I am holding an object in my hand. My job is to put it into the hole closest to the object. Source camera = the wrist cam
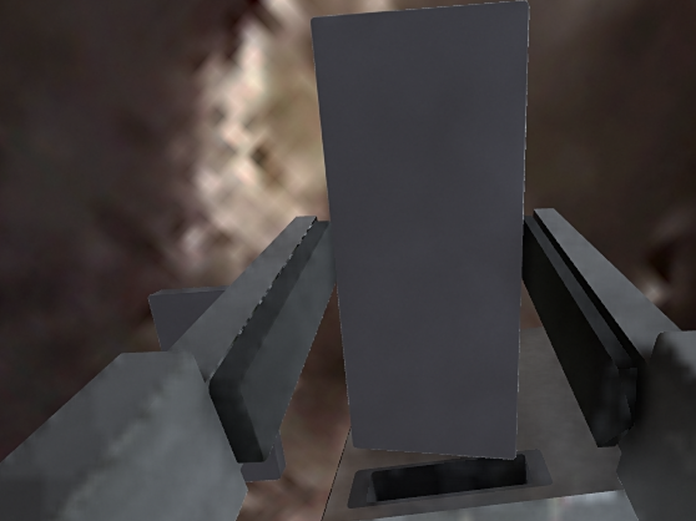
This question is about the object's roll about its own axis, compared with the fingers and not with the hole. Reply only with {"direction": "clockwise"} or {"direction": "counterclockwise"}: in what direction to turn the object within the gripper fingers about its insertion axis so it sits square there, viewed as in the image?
{"direction": "counterclockwise"}
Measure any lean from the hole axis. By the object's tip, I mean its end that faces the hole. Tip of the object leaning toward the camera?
No
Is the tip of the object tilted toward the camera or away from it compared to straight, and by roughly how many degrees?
Away from the camera, 1.5°
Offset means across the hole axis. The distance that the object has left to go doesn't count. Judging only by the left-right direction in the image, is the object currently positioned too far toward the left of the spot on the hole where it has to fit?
Yes
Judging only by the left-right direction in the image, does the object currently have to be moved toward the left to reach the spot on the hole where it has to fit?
No
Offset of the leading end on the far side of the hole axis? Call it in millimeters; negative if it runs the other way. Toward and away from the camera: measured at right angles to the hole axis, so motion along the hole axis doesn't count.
2.1
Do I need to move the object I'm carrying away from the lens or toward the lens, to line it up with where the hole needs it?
I need to move it toward the lens.
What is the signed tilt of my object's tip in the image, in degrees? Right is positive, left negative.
-5.2°
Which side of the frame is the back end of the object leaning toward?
Right
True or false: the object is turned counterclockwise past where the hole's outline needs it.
False
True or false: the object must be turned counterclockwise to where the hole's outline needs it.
True
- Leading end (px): (434,442)
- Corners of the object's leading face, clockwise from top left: (363,425), (514,434), (516,461), (351,449)
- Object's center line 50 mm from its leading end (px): (427,236)
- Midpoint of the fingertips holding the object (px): (426,244)
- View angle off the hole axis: 47.9 deg
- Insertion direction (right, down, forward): [0.12, 0.96, 0.24]
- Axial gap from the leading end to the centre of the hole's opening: 8.6 mm
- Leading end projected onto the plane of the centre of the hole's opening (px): (439,472)
